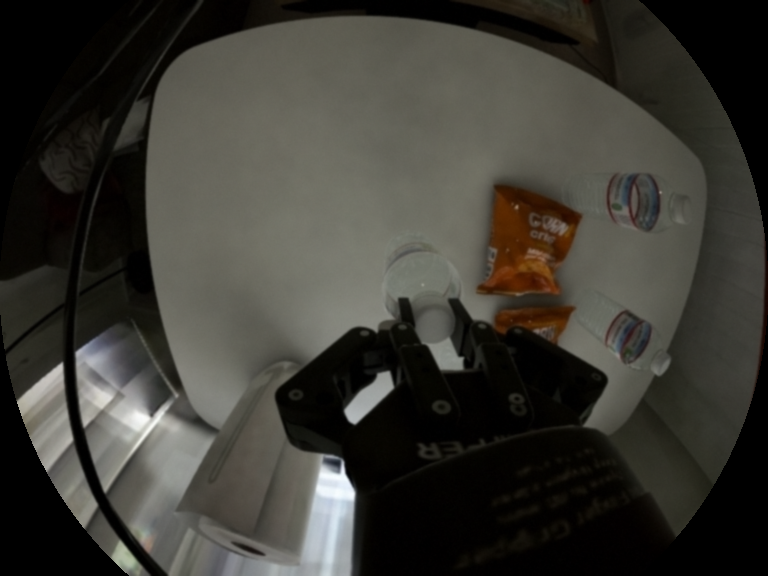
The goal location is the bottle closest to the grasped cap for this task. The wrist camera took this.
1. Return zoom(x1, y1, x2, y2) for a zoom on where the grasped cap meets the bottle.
zoom(380, 270, 480, 370)
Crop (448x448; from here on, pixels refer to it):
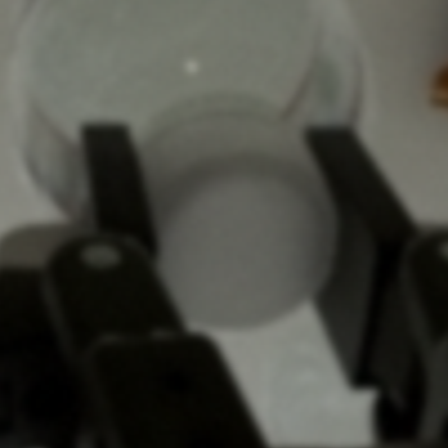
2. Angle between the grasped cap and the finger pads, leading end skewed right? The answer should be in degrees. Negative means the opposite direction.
1
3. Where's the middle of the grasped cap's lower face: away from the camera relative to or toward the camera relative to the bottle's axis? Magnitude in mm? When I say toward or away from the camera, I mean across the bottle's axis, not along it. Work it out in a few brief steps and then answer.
Leading end at (220, 197), bottle at (219, 191)
Gap along the axis ≈ 6.2 mm
Pushed straight on, it lands at (214, 179)
Its miss has a component of 12.5 px toward the camera
Scale that way ≈ 6.14 px/mm
Offset = 12.5 / 6.14 = 2.0 mm
So: Toward, 2.0 mm
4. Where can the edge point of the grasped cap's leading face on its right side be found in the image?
(315, 165)
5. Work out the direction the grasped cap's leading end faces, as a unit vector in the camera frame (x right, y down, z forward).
[0.00, -0.36, 0.93]
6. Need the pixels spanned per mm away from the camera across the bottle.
6.1
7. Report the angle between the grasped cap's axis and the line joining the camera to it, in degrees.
29°
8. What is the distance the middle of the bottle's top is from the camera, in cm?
17.5 cm
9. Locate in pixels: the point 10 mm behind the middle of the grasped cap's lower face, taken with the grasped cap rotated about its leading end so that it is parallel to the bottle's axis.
(230, 229)
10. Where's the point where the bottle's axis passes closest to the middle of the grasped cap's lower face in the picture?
(225, 209)
